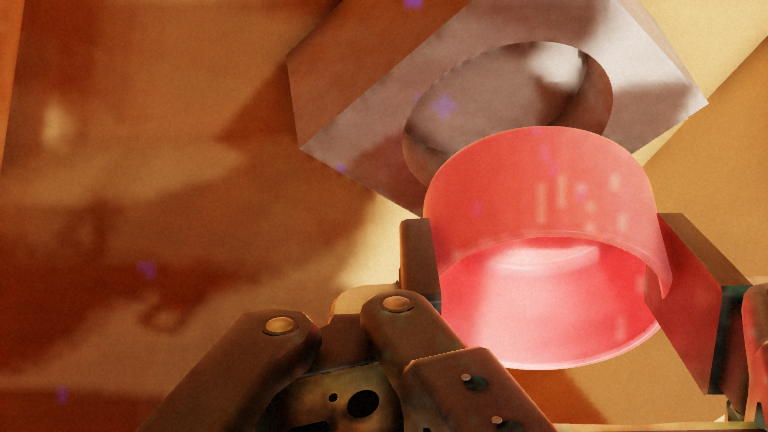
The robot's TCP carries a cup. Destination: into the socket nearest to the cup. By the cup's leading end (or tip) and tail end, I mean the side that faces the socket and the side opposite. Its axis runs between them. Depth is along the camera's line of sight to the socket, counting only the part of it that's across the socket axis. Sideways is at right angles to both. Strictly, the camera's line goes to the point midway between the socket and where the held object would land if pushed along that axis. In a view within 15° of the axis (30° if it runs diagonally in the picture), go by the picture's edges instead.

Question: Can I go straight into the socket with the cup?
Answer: Not yet. Swing the cup's tail end 12° to the right and 6° further from the camera, pivoting on its leading end. Then slide it straight in.
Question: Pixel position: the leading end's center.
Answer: (534, 199)
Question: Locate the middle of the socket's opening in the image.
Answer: (507, 128)
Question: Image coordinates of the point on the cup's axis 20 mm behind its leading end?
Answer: (540, 267)
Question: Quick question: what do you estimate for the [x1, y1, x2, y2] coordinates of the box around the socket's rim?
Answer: [402, 41, 612, 199]
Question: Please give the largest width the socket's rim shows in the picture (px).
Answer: 220
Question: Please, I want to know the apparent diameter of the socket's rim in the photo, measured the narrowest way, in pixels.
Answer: 145
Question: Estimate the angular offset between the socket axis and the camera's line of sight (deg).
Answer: 48
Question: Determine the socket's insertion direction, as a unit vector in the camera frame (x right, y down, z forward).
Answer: [-0.17, -0.76, 0.62]
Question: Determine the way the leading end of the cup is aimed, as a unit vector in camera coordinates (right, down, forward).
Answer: [0.06, -0.76, 0.64]
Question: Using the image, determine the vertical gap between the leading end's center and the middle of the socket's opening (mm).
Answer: 24.1
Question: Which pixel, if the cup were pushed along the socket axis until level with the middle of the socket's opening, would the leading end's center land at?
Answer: (507, 129)
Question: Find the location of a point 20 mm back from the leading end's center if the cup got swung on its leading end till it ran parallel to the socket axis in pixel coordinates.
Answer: (560, 267)
